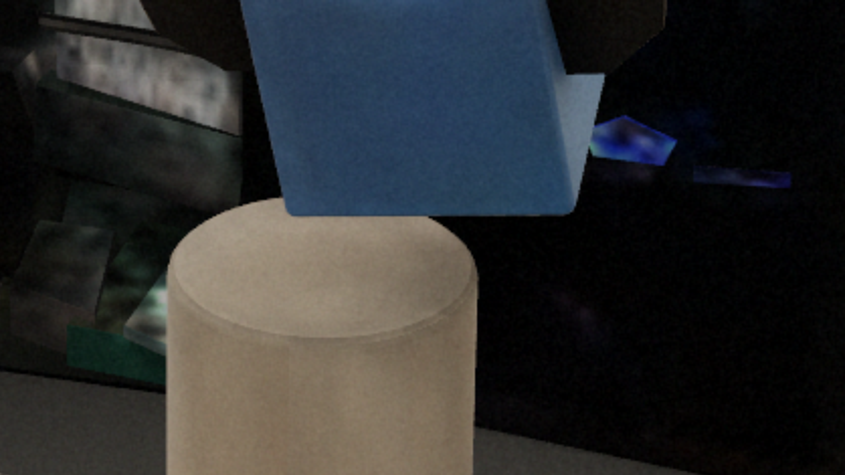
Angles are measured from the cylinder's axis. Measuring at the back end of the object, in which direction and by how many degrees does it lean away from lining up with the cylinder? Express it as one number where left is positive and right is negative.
+10°

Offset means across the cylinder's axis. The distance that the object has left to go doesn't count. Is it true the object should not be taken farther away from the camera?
No

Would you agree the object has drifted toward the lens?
Yes

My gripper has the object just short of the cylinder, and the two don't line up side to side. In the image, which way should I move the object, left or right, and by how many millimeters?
Left, 12.1 mm

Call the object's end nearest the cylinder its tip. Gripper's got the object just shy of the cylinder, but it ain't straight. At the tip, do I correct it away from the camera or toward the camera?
Toward

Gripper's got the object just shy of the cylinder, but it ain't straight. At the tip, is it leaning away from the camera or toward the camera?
Away
